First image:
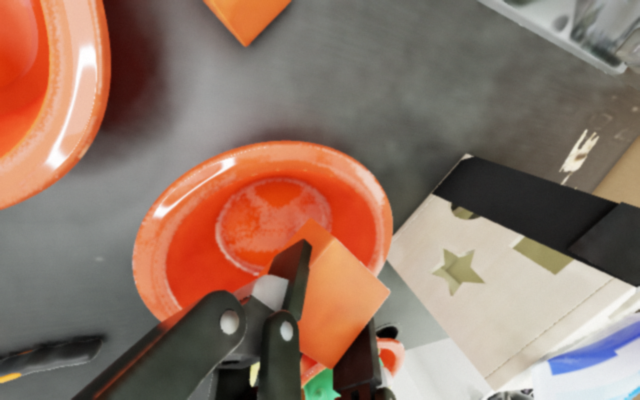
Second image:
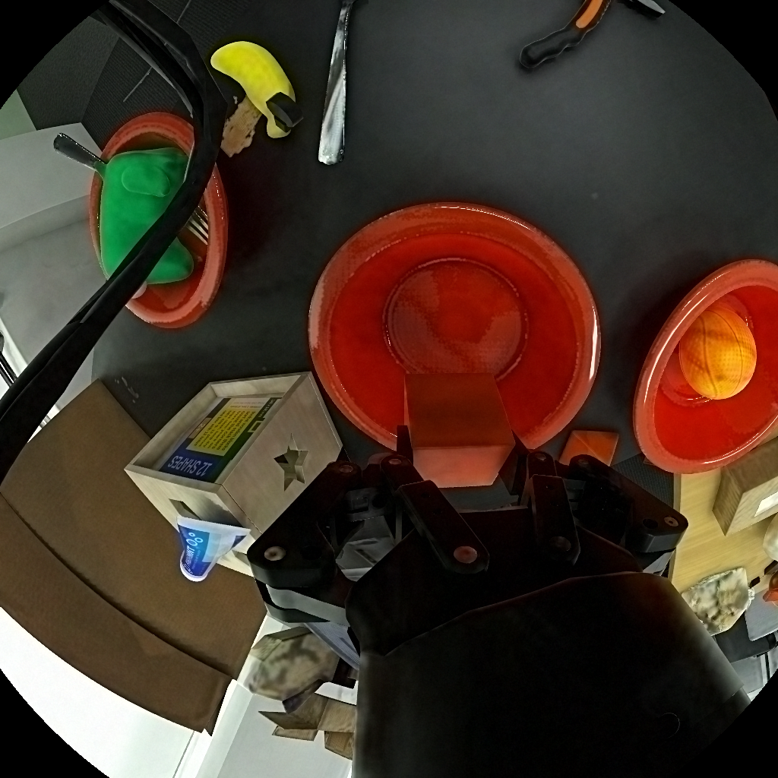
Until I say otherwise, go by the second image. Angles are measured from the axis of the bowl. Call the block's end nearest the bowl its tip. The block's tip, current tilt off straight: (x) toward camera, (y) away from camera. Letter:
x
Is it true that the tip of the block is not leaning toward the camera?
No
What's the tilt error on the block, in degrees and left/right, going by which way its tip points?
14° left
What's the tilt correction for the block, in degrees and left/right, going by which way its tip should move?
14° right
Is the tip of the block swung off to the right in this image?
No.
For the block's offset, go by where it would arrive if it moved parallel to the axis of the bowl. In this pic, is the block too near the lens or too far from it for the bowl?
Too far
